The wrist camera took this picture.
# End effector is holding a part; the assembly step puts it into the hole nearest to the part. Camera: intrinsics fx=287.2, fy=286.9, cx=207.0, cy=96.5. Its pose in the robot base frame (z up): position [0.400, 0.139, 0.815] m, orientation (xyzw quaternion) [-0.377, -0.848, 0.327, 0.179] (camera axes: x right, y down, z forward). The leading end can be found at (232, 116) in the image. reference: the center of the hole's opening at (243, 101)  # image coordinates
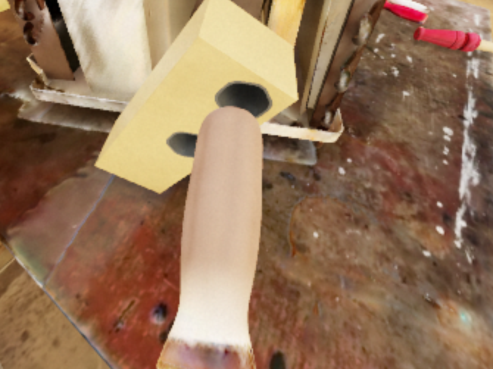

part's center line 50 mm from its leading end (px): (223, 214)
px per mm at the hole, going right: 1.6
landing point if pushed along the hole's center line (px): (236, 78)
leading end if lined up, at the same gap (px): (239, 140)

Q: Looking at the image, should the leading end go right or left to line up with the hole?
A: right

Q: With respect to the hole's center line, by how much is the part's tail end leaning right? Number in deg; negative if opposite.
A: +1

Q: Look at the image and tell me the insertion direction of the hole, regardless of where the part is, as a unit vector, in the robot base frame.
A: [-0.85, -0.53, 0.00]

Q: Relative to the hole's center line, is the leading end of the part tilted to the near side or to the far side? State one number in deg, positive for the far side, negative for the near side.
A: -6

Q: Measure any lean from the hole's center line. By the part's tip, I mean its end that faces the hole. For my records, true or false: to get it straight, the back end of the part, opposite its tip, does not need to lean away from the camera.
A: True

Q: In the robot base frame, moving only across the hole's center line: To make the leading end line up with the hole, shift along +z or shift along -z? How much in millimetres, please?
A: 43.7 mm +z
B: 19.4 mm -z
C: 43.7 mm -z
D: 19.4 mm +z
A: B

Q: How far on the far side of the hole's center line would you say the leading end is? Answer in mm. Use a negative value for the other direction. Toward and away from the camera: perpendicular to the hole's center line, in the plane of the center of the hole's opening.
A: -19.9

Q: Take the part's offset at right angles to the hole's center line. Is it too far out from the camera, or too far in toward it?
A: Too far in toward the camera, 19.9 mm.

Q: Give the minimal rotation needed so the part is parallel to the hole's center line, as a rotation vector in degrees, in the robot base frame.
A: [3, -5, -2]
